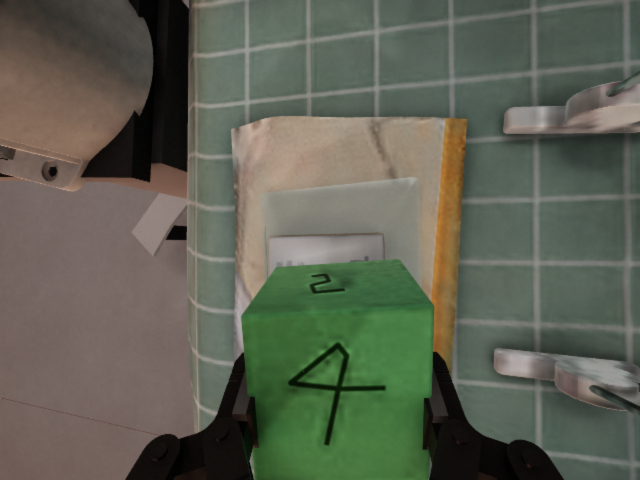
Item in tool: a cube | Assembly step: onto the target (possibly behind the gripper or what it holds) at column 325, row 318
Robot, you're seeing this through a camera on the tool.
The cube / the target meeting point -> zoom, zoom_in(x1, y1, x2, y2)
zoom_in(160, 140, 500, 480)
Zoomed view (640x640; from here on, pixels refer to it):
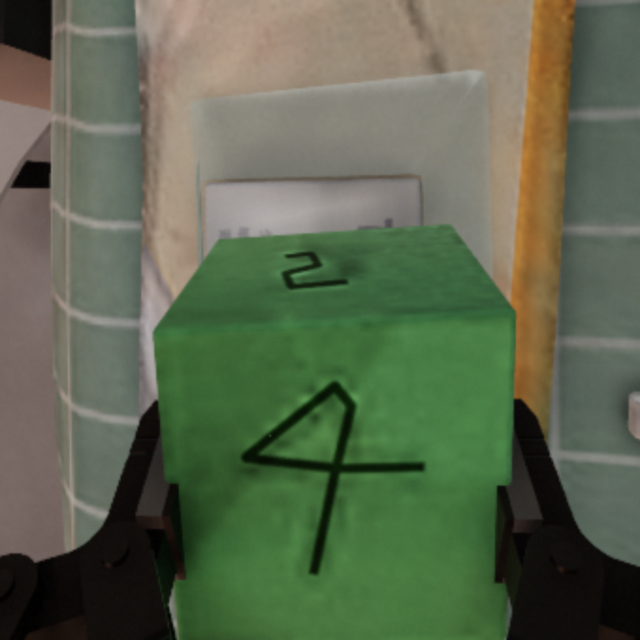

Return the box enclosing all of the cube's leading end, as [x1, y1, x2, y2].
[214, 223, 452, 460]

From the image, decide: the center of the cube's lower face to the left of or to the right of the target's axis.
right

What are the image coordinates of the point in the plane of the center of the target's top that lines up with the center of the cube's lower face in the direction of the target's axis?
(343, 336)

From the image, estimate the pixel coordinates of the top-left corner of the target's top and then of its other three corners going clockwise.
(191, 169), (431, 160), (442, 520), (199, 499)

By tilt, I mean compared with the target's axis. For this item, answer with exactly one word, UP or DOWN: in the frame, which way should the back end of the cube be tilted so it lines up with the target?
UP

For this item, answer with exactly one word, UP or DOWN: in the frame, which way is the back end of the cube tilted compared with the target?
DOWN

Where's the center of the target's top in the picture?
(310, 336)

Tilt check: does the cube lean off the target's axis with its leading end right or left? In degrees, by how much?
left, 9°

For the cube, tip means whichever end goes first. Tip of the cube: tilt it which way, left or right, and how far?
9° to the right

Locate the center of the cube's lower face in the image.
(335, 347)

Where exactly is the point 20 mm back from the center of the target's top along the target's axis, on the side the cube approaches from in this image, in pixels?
(297, 352)

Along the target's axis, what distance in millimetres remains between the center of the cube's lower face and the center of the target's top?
15.0 mm

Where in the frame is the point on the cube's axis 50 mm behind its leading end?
(334, 452)

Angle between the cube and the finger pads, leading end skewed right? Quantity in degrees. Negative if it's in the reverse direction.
0

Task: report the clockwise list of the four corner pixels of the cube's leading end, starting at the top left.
(214, 228), (452, 223), (450, 460), (230, 459)
